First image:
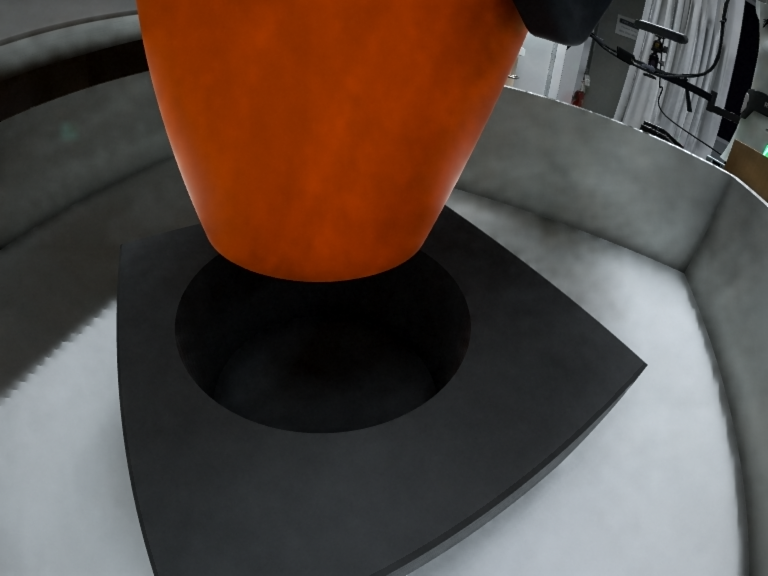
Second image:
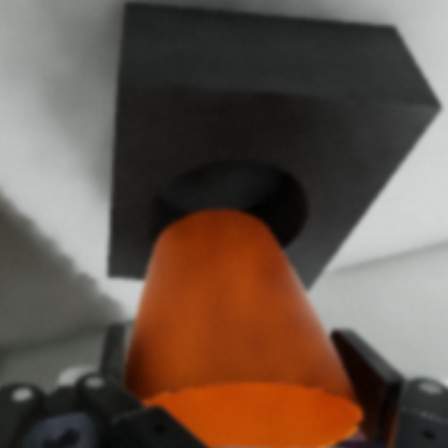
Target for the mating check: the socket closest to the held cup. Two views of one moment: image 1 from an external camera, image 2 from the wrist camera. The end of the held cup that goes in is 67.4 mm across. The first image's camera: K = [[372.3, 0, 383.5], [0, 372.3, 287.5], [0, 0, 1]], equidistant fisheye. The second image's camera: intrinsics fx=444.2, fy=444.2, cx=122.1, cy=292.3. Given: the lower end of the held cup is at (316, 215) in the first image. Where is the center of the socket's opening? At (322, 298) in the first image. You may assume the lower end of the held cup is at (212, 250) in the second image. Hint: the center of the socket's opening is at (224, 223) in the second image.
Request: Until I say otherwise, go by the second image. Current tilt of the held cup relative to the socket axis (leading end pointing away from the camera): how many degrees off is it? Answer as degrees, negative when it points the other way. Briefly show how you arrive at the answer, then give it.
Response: If it were straight, the held cup would be seen about 51° from end-on
It's seen about 49° from end-on
Its tail end leans 51 - 49 = 2° closer to the camera, so its leading end points farther from the camera
=> +2
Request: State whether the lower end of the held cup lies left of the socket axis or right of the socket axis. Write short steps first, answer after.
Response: Leading end at (212, 250), socket at (224, 223)
Gap along the axis ≈ 18.6 mm
Pushed straight in, it lands at (209, 219)
Its miss has a component of 14.6 px left
Scale that way ≈ 2.23 px/mm
Offset = 14.6 / 2.23 = 6.5 mm
=> Left
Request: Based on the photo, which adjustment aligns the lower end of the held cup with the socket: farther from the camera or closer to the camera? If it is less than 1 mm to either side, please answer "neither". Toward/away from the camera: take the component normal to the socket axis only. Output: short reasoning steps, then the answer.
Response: The second image: leading end at (212, 250), socket at (224, 223)
The first image: leading end at (316, 215), socket at (322, 298)
Let g be the gap along the axis, d the offset away from the second image's camera, and s the offset to the right in the second image
s ≈ -6.6 mm
In the second image it looks 11.1 mm out along the axis: 0.74 g + 0.67 d + 0.01 s = 11.1
In the first image it looks 18.9 mm out along the axis: 0.76 g - 0.42 d - 0.5 s = 18.9
Solving: g = 18.5 mm, d = -3.7 mm
=> Farther
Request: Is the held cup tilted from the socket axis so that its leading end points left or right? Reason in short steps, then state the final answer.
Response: Leading end at (212, 250)
50 mm back along its center line: (224, 352)
If it were straight, that would be at (220, 354)
The difference has a component of 4.5 px right
At about 2.75 px/mm, that's 4.5 / 2.75 = 1.6 mm
Its tail end leans asin(1.6 / 50) = 2° that way, so its leading end points left
=> Left
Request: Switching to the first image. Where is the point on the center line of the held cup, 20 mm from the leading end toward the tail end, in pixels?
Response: (321, 131)
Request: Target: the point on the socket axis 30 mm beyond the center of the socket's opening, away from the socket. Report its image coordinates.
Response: (322, 182)
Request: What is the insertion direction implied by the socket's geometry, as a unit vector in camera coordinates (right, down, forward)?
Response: [-0.10, 0.78, 0.62]
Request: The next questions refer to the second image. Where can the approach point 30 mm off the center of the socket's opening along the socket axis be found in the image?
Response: (230, 275)
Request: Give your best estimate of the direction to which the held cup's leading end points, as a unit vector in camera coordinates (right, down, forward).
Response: [0.03, -0.81, 0.58]
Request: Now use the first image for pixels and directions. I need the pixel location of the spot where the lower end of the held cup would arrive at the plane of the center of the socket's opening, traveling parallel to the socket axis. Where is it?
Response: (316, 279)
